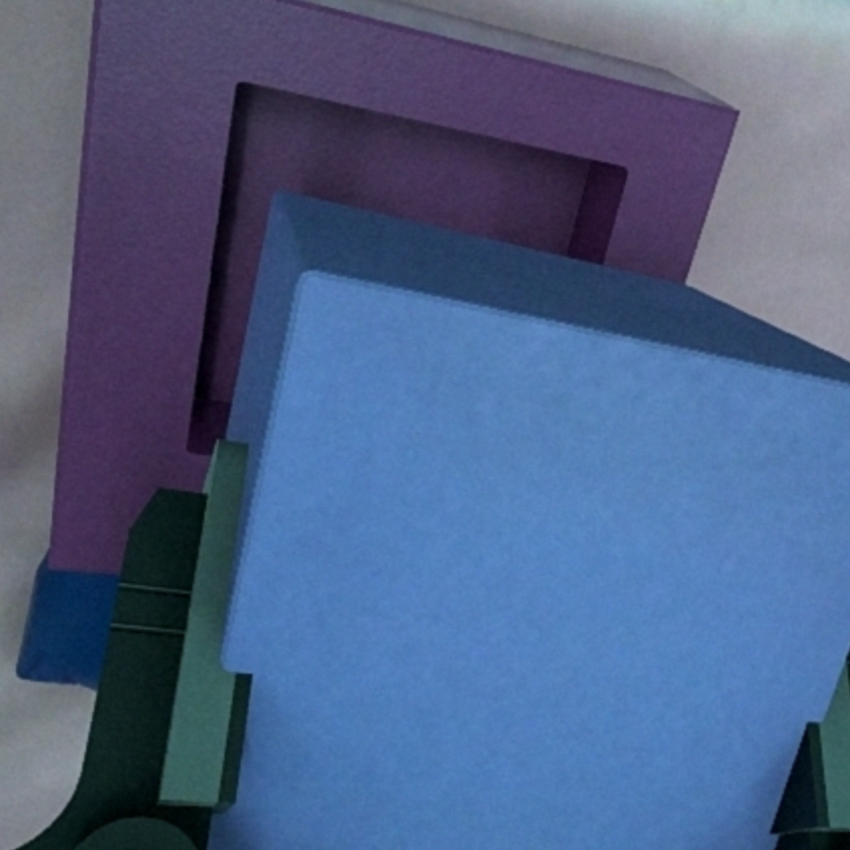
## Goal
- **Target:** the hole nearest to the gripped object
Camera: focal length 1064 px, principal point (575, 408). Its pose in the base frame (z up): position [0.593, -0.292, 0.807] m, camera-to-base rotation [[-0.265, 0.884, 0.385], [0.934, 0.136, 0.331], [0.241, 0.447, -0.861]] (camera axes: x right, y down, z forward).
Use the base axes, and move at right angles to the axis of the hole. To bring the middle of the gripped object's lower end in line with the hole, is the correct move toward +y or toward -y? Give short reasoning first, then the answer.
Move to the right ≈ -0.9 mm, along [-0.45, 0.89, 0.00]
Move away from the viewer ≈ -10.0 mm, along [0.89, 0.45, 0.00]
y: -0.9 × 0.89 + -10.0 × 0.45 = -5.3 mm
Answer: -y

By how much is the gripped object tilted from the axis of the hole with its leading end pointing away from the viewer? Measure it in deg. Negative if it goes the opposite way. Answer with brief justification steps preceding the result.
If it were straight, the gripped object would be seen about 30° from end-on
It's seen about 22° from end-on
Its back end leans 30 - 22 = 8° toward the viewer, so its leading end points away from the viewer
Answer: 8

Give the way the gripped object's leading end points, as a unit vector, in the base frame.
[0.17, -0.01, -0.99]

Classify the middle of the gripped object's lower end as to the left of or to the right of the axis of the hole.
Right

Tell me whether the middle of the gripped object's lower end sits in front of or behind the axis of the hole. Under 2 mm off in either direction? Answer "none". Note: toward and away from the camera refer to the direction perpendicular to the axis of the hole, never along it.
Behind

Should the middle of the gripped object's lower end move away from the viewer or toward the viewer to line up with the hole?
Toward

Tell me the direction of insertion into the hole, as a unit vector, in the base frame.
[0.00, 0.00, -1.00]

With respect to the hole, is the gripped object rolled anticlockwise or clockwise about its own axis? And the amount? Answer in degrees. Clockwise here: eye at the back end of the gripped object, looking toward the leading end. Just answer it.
Clockwise, 2°

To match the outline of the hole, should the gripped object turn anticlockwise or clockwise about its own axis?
Anticlockwise
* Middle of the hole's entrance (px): (406, 312)
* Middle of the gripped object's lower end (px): (450, 446)
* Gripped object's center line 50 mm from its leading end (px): (523, 576)
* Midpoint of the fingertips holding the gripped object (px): (525, 520)
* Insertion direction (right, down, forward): [-0.24, -0.45, 0.86]
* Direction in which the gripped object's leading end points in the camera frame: [-0.29, -0.29, 0.91]
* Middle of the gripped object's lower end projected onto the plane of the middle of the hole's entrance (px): (424, 357)
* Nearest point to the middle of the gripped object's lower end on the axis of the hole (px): (430, 396)
